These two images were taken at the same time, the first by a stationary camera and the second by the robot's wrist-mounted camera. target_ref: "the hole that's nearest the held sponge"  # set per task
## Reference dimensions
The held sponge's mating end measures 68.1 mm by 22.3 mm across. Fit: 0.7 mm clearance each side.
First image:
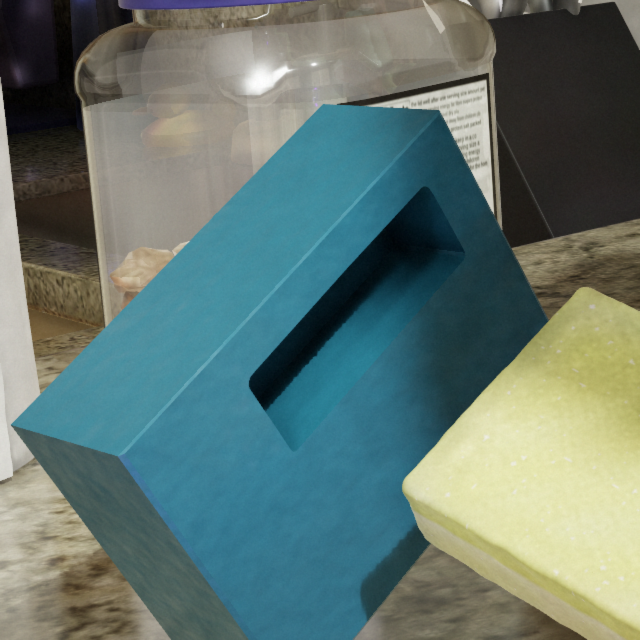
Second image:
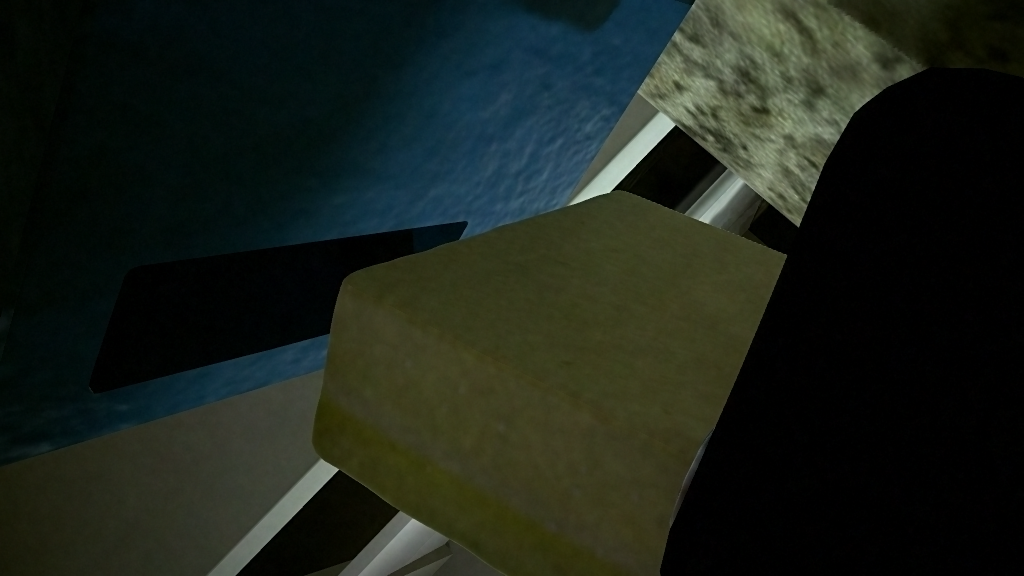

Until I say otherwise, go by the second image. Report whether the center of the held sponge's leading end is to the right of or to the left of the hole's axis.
Right

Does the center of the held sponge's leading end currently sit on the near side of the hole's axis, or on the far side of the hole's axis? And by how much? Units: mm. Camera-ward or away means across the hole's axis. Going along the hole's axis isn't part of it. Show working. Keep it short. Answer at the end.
The second image: leading end at (488, 291), hole at (308, 294)
The first image: leading end at (500, 406), hole at (361, 315)
Let g be the gap along the axis, d the offset away from the second image's camera, and s the offset to the right in the second image
s ≈ 19.4 mm
In the second image it looks 15.1 mm out along the axis: 0.87 g + 0.49 d - 0.04 s = 15.1
In the first image it looks 34.9 mm out along the axis: 0.69 g - 0.71 d + 0.15 s = 34.9
Solving: g = 28.2 mm, d = -17.7 mm
Answer: Near side, 17.7 mm

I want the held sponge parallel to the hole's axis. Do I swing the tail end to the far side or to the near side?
Far side

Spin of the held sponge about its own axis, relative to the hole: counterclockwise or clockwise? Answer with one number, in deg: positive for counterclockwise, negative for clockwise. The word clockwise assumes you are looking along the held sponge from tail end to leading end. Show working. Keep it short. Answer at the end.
Across its leading end, its midline runs from (470, 360) to (507, 217)
Matched to the hole, that would run from (468, 361) to (509, 217)
So it's rolled about 2° counterclockwise
Answer: +2
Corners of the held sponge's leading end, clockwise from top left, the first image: (580, 279), (596, 339), (417, 535), (395, 479)
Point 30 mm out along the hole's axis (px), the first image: (453, 331)
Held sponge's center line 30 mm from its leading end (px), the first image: (603, 462)
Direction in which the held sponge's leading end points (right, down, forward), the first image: [-0.70, -0.38, 0.60]
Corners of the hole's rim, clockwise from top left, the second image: (127, 267), (471, 219), (418, 311), (82, 398)
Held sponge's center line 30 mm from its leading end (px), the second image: (691, 392)
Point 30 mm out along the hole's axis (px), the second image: (425, 425)
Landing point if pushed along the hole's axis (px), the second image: (360, 165)
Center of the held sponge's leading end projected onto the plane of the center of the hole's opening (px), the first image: (414, 388)

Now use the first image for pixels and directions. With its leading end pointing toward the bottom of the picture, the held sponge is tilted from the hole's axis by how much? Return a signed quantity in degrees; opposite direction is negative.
-14

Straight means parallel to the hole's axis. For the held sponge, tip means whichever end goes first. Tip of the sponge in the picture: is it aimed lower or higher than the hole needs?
higher
